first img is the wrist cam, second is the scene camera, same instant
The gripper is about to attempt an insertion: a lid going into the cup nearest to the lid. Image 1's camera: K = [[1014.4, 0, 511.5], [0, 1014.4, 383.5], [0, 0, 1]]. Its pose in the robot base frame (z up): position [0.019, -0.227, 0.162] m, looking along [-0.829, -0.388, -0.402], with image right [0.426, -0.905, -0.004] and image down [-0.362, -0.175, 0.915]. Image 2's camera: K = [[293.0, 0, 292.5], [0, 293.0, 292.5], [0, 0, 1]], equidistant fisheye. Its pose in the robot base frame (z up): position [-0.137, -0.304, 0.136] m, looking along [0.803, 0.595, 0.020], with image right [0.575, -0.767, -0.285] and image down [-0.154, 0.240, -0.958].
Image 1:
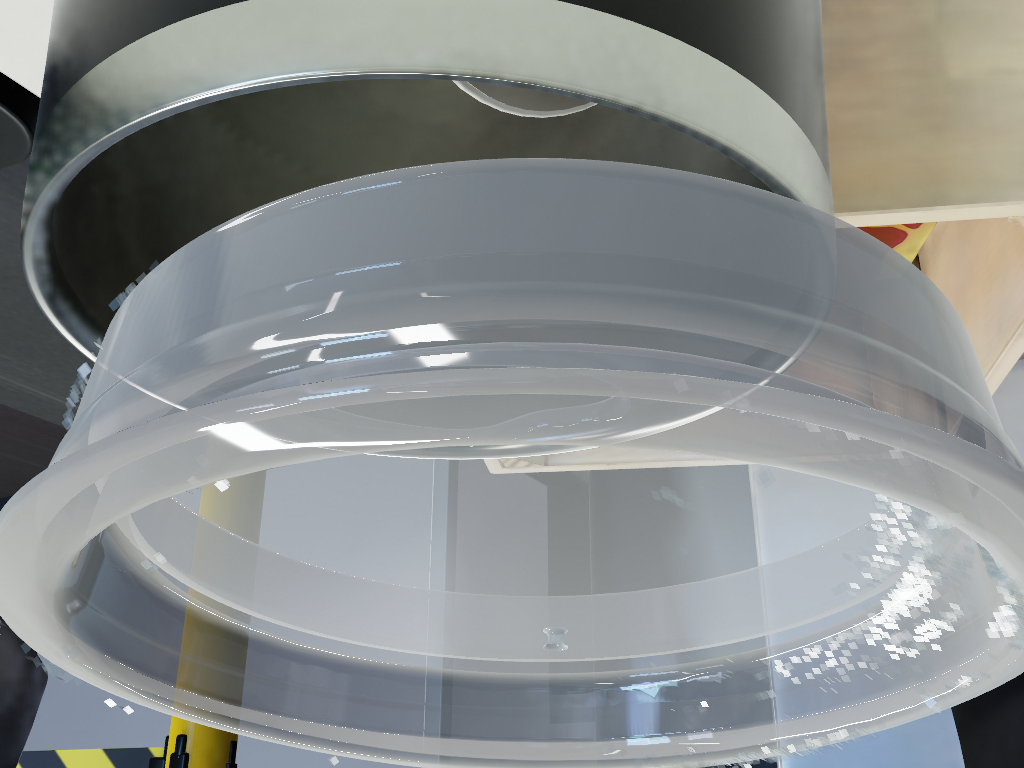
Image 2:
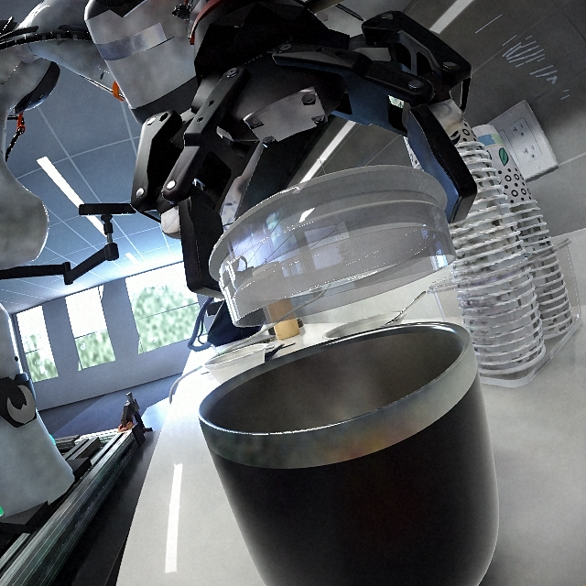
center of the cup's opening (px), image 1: (438, 330)
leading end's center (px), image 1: (528, 450)
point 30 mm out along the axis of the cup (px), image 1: (426, 627)
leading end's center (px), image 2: (346, 297)
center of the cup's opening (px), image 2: (330, 364)
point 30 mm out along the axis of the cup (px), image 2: (300, 263)
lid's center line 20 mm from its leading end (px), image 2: (327, 238)
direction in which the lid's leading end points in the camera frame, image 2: [0.26, 0.95, -0.16]
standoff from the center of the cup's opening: 16.8 mm
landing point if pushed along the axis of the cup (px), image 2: (360, 348)
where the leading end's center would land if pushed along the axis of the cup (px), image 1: (528, 279)

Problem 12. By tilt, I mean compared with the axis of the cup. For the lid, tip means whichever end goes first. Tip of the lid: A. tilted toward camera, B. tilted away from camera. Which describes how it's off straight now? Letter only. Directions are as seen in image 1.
B

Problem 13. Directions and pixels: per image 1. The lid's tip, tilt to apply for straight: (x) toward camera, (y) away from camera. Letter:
x

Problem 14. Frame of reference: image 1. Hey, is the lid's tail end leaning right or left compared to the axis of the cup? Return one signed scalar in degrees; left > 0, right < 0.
1

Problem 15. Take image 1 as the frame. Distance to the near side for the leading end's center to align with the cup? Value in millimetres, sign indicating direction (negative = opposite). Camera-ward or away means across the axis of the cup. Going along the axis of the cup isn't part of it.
-10.9
